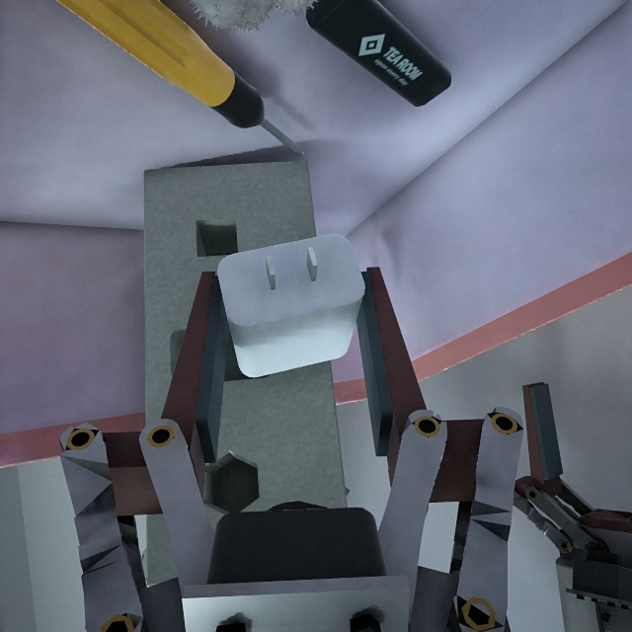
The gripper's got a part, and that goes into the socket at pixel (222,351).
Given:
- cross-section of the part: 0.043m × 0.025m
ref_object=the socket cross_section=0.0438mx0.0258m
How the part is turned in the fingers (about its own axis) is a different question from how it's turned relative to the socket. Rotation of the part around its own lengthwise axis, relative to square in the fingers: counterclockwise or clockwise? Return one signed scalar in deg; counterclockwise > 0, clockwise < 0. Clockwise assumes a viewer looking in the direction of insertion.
12.4
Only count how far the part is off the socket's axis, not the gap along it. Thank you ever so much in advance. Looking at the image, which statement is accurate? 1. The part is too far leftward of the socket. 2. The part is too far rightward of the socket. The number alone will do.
2
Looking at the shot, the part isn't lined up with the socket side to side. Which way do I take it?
Left
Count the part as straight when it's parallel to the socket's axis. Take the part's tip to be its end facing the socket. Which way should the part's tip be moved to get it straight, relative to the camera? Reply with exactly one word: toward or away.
away
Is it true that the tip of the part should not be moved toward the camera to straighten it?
Yes
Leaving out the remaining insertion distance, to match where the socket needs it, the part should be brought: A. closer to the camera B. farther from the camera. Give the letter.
B
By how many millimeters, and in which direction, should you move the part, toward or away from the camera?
6.1 mm away from the camera
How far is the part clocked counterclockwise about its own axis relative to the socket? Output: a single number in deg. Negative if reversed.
8.6
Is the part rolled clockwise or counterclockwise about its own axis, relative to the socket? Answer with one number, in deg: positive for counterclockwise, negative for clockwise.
8.6
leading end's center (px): (290, 338)
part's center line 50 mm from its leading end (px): (291, 278)
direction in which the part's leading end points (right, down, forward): [-0.05, 0.41, 0.91]
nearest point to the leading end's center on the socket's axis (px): (216, 336)
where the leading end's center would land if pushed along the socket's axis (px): (289, 353)
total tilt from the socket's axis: 5.1°
